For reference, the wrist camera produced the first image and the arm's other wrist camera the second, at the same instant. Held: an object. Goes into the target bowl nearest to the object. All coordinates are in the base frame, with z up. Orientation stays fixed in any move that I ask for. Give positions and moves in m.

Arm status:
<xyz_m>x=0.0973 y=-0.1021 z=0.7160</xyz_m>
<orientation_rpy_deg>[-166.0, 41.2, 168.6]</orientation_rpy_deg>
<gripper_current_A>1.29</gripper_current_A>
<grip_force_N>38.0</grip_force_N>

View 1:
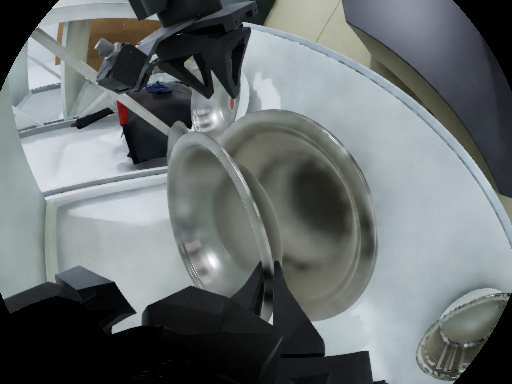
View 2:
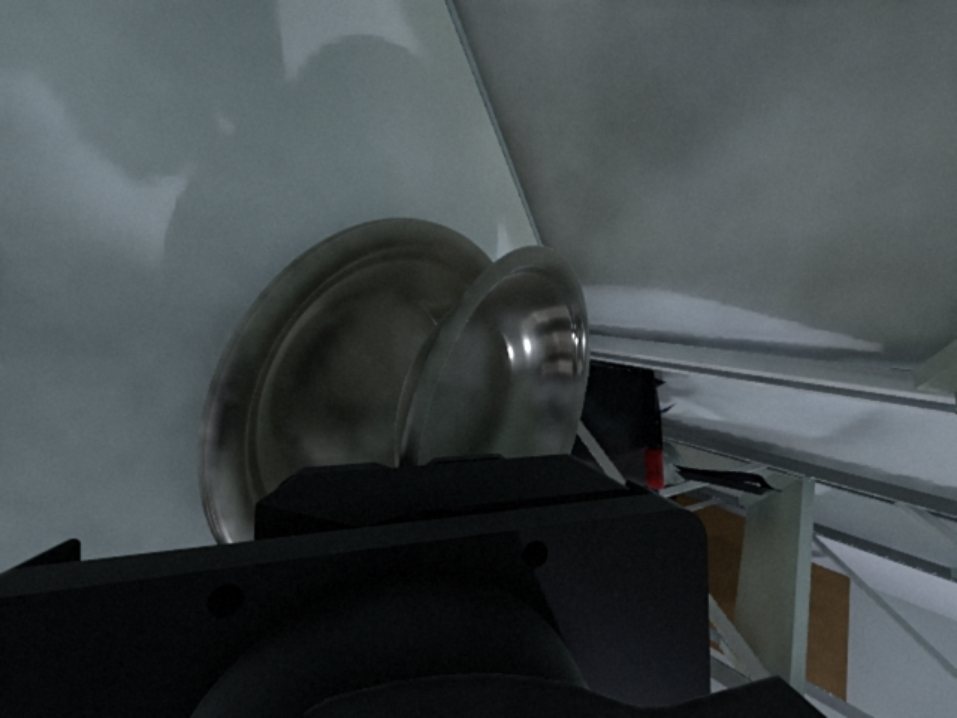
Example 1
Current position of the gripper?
x=0.0973 y=-0.1021 z=0.7160
